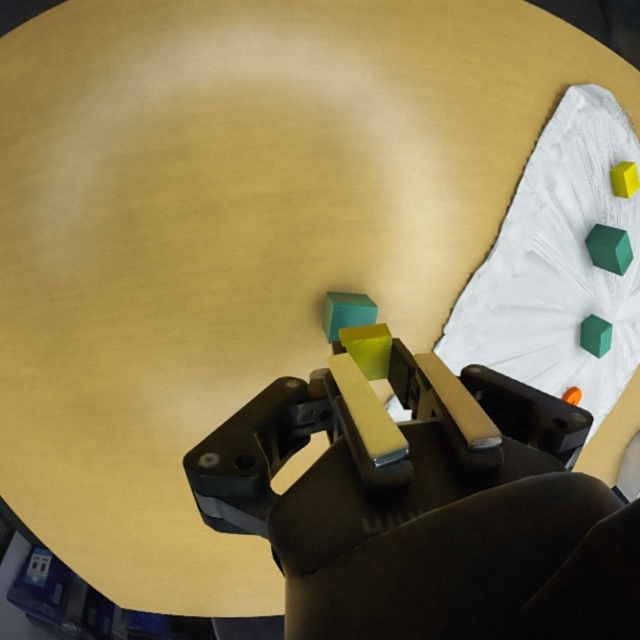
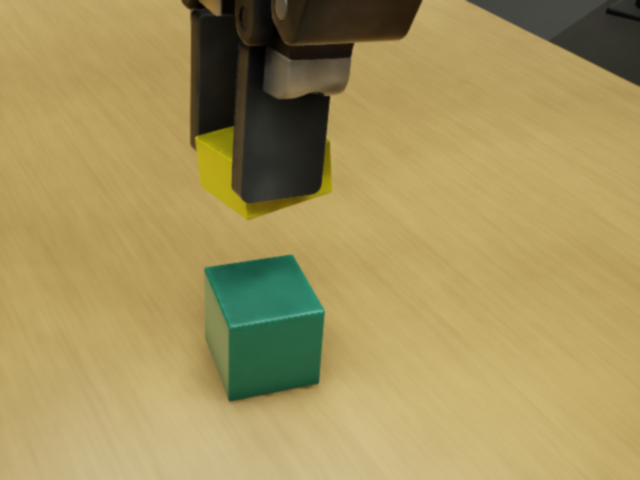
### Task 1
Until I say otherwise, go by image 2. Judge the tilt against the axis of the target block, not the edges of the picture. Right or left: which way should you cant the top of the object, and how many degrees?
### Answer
Right, 6 degrees
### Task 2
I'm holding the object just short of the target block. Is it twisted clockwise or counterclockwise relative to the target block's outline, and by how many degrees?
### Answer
Counterclockwise, 14 degrees.
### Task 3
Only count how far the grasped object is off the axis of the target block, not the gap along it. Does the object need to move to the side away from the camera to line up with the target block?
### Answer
No
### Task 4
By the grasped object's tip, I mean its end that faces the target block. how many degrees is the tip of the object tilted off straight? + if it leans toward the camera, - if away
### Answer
+5°
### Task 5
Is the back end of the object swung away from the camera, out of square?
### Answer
Yes
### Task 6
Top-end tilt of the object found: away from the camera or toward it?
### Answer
The top end is tilted 5° away from the camera.
